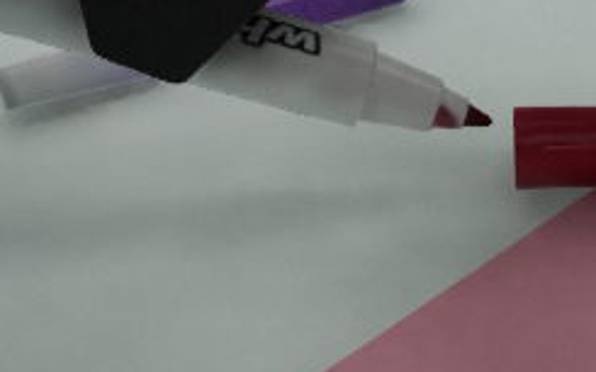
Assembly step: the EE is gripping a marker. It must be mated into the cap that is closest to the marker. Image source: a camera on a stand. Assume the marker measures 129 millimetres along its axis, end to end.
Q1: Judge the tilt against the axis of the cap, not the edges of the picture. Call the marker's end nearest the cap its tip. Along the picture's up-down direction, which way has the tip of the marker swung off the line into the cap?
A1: Downward

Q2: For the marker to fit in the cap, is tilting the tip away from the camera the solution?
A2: No

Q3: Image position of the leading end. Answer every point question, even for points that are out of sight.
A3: [493, 123]

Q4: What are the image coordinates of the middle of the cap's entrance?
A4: [514, 148]

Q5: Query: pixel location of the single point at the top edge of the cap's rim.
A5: [513, 111]

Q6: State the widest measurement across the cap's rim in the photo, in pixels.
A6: 73 px

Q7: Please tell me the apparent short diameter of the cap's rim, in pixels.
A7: 1 px

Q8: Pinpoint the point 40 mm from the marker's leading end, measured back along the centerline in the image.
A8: [283, 61]

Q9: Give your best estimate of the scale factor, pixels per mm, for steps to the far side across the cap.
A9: 0.1

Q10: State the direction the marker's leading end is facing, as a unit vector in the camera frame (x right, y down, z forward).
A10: [0.93, 0.25, 0.27]

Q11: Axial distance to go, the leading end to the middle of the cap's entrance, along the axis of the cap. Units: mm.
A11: 3.9 mm

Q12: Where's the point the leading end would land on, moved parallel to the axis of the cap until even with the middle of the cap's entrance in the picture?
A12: [514, 122]

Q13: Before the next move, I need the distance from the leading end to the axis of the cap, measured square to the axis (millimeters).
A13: 5.9 mm
